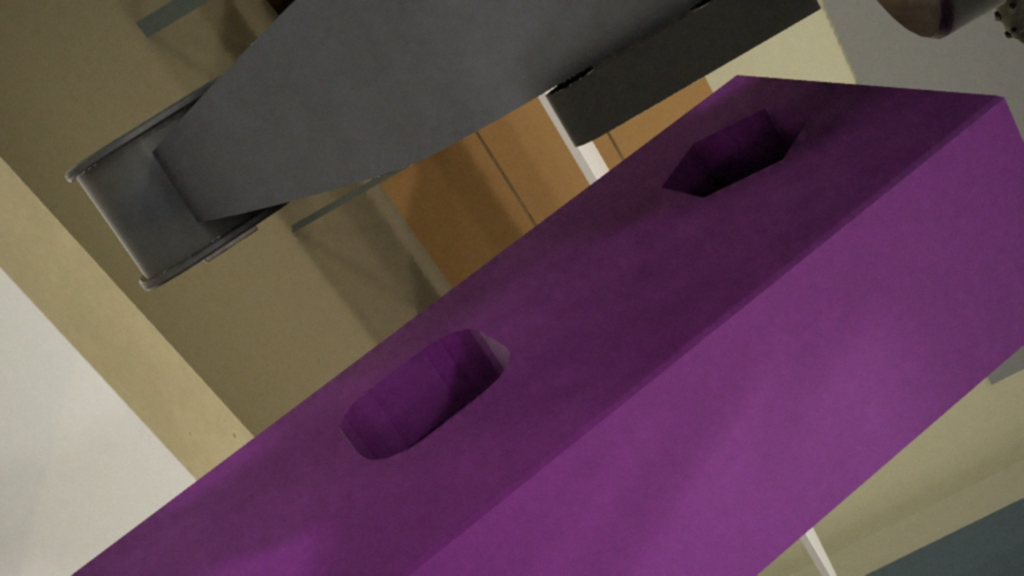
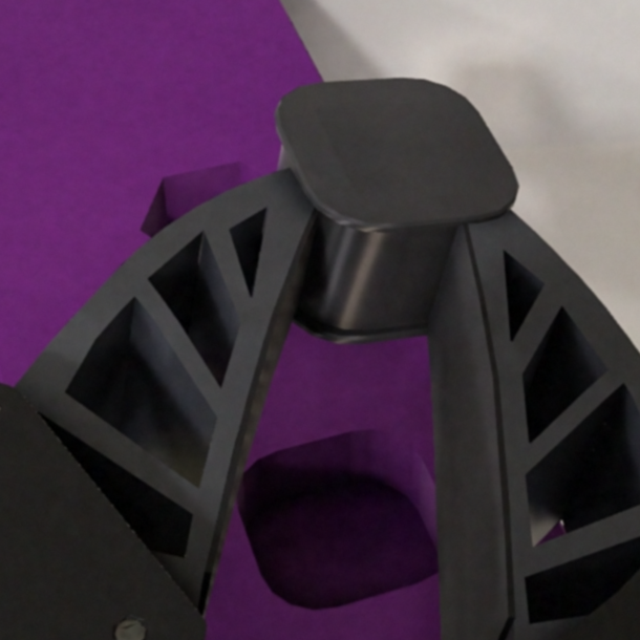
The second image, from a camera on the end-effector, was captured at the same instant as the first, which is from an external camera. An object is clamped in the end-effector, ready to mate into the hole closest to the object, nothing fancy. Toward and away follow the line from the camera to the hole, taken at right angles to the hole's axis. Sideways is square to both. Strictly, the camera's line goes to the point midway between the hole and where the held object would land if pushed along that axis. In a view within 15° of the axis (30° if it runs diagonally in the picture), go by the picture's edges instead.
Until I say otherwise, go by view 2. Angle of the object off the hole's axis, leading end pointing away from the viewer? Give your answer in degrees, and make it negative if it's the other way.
-1
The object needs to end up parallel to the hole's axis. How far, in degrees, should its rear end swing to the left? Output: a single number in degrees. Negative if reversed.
10
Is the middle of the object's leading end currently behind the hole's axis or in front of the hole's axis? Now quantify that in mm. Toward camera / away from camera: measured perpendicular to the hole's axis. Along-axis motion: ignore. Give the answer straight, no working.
behind, 12.5 mm
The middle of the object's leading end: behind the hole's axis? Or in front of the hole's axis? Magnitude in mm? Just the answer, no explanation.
behind, 12.5 mm
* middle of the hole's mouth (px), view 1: [422, 391]
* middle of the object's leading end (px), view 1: [226, 244]
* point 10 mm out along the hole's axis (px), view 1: [389, 342]
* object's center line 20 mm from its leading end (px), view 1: [148, 130]
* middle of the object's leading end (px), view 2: [365, 270]
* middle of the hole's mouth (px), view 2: [344, 514]
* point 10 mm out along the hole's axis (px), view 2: [345, 470]
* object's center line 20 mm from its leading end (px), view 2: [395, 152]
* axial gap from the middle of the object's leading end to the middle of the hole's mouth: 35.6 mm
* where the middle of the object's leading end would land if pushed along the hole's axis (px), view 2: [361, 444]
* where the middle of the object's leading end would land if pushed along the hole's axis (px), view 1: [354, 423]
